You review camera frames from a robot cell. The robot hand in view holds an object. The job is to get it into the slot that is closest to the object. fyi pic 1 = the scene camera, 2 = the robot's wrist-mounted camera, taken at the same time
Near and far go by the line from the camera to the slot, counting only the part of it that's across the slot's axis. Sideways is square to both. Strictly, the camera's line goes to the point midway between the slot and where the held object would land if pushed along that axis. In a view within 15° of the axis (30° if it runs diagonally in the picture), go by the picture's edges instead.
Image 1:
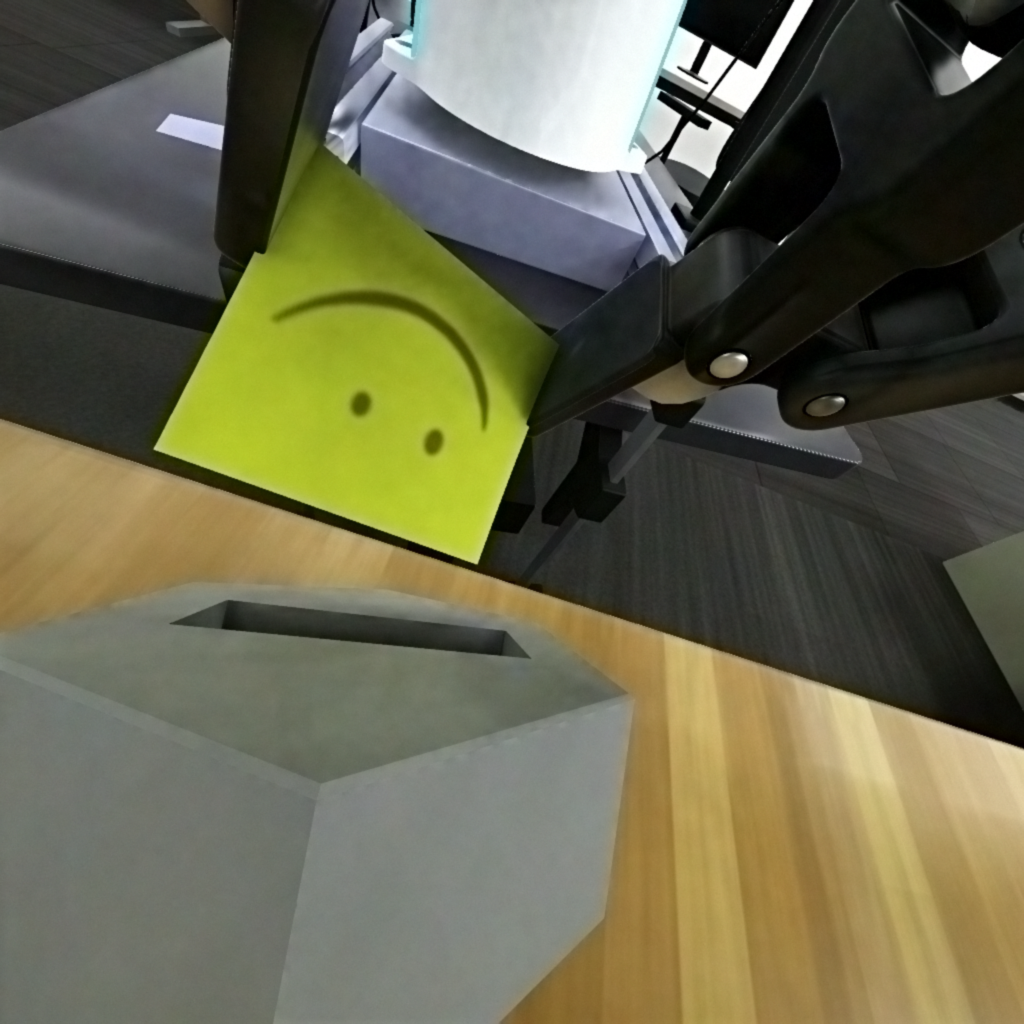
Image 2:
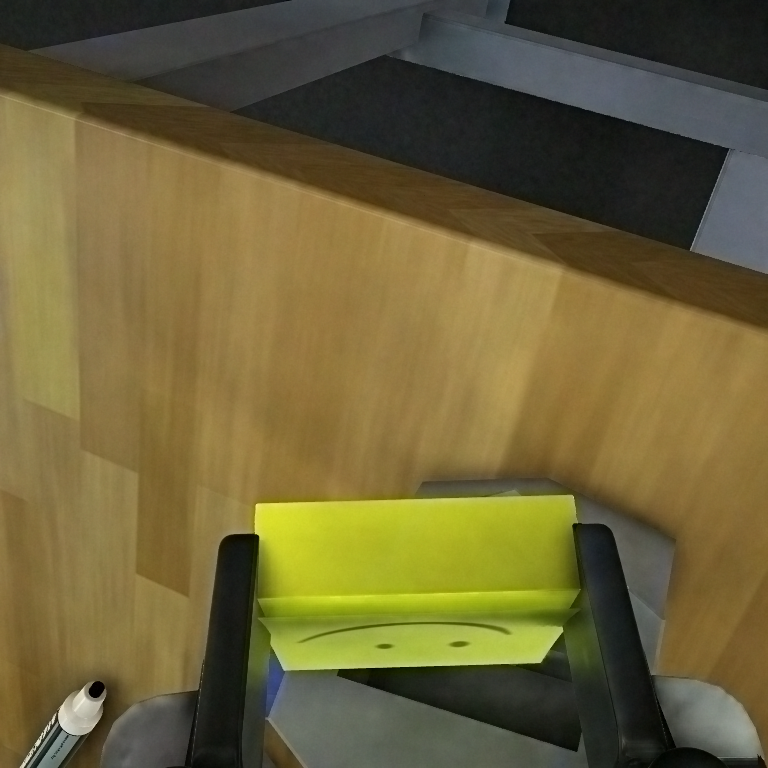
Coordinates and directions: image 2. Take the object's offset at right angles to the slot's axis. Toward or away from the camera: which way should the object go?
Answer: Toward the camera

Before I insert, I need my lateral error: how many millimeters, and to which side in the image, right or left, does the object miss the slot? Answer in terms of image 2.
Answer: 5.7 mm, left

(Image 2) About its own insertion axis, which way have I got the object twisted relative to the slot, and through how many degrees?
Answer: Counterclockwise, through 20 degrees.

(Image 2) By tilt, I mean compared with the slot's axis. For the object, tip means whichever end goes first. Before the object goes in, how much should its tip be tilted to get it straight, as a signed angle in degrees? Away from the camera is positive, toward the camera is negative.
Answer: -6°

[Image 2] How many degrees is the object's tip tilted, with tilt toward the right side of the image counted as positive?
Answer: -9°
